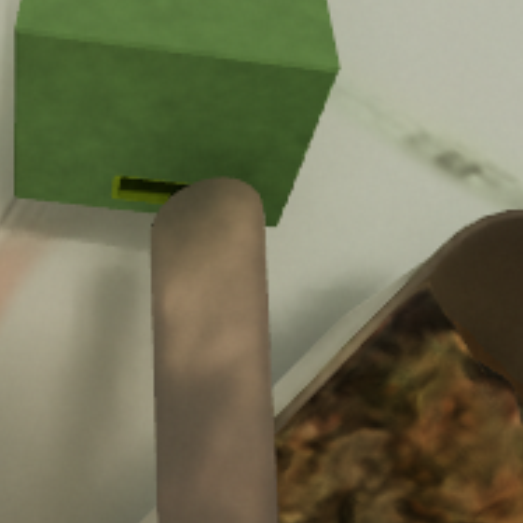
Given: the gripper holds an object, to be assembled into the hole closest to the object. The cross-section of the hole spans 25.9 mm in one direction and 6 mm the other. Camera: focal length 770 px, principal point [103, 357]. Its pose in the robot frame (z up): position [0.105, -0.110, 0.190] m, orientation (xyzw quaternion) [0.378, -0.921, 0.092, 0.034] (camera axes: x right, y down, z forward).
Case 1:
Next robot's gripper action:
Twist the object 28.0 deg clockwise, as seen from its rear end. Shift the object 5.1 mm to the left and 15.4 mm further from the camera. Then guide it straight in.

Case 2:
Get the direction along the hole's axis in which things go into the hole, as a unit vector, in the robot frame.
[0.53, -0.72, -0.44]

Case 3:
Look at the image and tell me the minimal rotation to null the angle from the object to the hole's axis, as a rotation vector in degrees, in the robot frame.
[1, 1, -1]

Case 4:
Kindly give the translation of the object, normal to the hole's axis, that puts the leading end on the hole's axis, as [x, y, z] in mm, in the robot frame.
[-3.7, 6.2, -14.5]

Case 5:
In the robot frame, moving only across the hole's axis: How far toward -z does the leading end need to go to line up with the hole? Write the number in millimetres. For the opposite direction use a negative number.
+14.5
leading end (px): [204, 181]
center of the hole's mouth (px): [178, 194]
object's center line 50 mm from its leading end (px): [212, 413]
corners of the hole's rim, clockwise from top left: [120, 176], [241, 190], [234, 211], [117, 198]
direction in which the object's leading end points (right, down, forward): [0.05, -0.83, 0.55]
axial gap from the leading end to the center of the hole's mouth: 13.5 mm
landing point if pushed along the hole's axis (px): [203, 134]
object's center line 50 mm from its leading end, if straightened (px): [209, 407]
